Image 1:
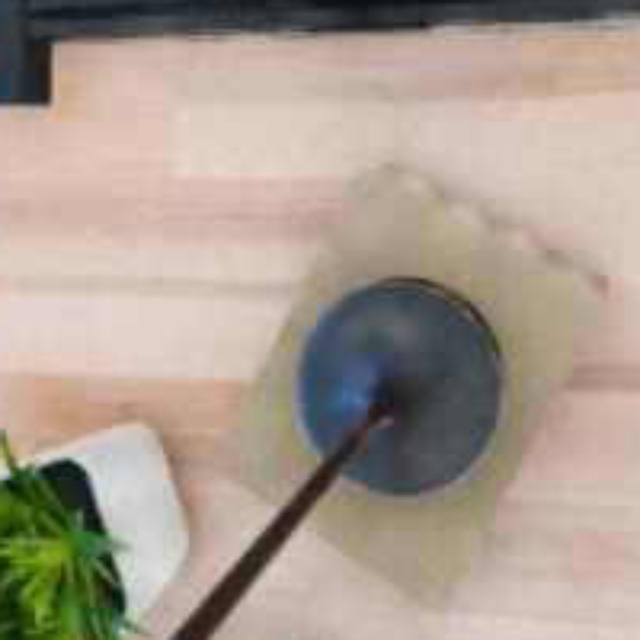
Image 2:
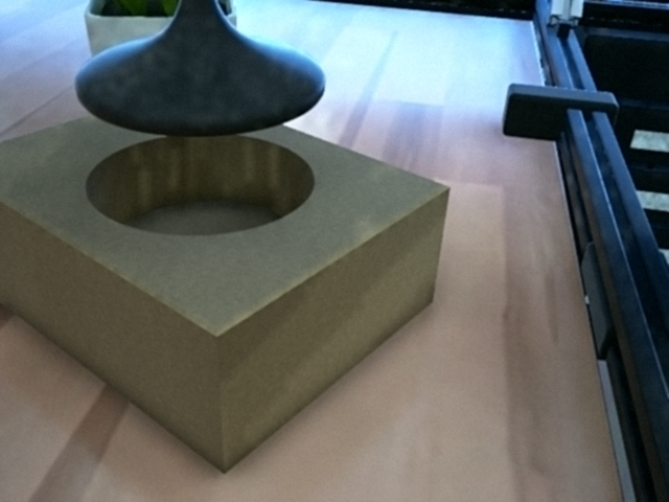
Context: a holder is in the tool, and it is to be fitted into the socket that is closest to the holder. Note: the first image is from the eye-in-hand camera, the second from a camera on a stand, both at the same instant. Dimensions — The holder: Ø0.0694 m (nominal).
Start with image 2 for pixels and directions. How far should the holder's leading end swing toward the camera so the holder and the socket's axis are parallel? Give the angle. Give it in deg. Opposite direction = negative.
1
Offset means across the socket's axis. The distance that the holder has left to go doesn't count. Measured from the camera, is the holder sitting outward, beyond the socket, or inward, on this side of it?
Inward
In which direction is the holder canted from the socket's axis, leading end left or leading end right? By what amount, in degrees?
right, 1°
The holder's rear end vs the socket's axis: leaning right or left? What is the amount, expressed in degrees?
left, 1°
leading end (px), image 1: (398, 386)
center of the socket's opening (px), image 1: (408, 374)
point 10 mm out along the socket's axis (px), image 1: (402, 381)
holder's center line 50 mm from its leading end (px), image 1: (361, 430)
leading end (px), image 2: (204, 87)
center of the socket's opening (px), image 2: (202, 177)
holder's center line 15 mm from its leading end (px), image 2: (200, 34)
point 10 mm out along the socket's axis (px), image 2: (201, 148)
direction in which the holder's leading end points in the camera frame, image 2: [-0.04, 0.83, 0.55]
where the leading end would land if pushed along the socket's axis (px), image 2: (209, 183)
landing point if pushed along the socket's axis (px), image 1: (417, 365)
